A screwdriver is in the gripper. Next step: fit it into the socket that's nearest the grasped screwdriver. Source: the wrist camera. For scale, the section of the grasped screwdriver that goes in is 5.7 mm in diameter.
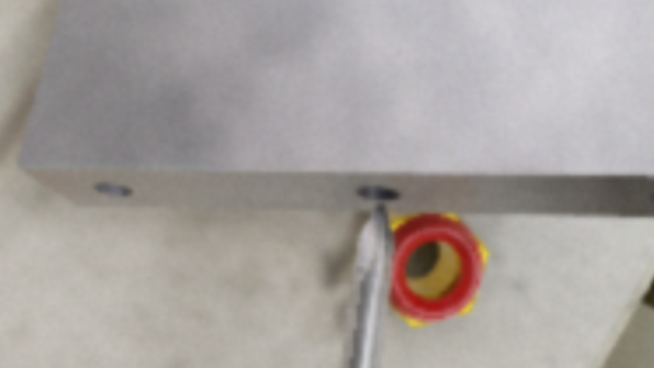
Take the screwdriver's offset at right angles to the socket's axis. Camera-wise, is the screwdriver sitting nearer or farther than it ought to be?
nearer
